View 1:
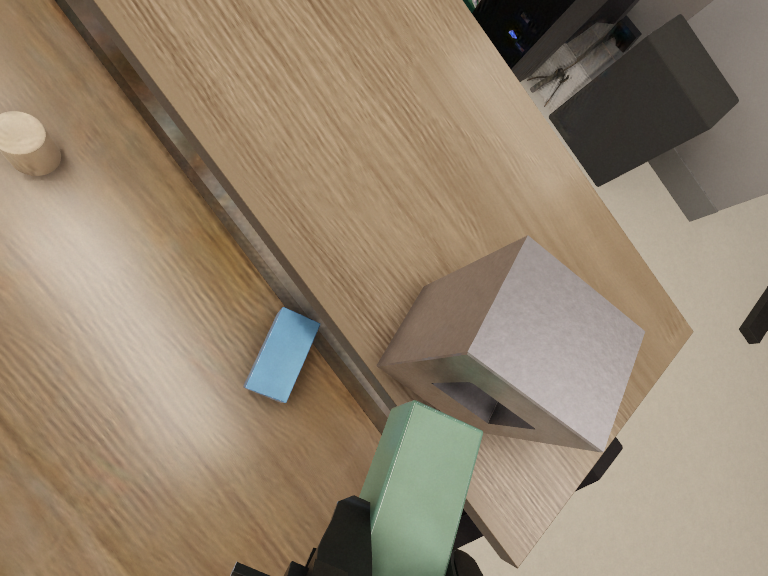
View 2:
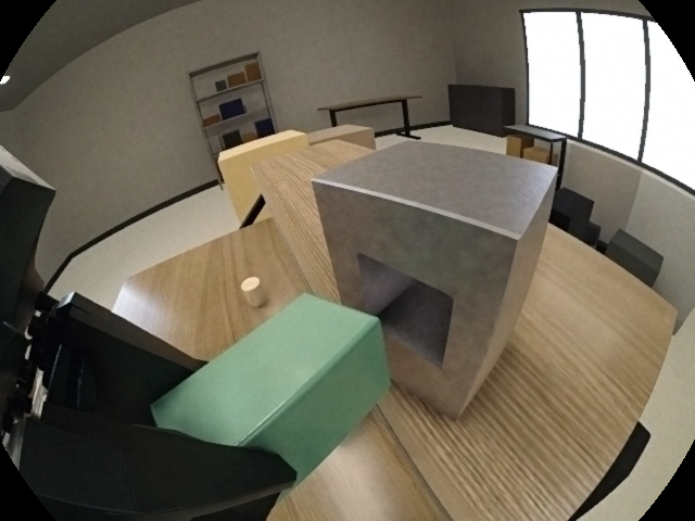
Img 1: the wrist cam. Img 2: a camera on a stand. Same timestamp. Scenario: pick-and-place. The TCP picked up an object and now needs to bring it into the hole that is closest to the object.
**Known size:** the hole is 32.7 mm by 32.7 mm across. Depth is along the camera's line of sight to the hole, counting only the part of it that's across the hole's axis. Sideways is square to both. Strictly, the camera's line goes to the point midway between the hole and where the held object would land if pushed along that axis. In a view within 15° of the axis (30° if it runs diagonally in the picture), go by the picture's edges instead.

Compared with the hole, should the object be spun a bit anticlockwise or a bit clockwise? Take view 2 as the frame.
clockwise
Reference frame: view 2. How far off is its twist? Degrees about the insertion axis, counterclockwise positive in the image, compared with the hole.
+8
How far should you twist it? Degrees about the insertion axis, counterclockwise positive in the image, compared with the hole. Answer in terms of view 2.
-8
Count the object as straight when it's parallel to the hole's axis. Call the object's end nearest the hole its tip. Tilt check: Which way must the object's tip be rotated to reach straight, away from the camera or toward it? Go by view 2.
The tip must be rotated 9° toward the camera.
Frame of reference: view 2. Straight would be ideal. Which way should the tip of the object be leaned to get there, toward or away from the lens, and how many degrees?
Toward the lens, 9°
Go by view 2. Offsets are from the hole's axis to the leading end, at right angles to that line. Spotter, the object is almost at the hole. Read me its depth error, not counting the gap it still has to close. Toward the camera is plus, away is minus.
-12.6 mm
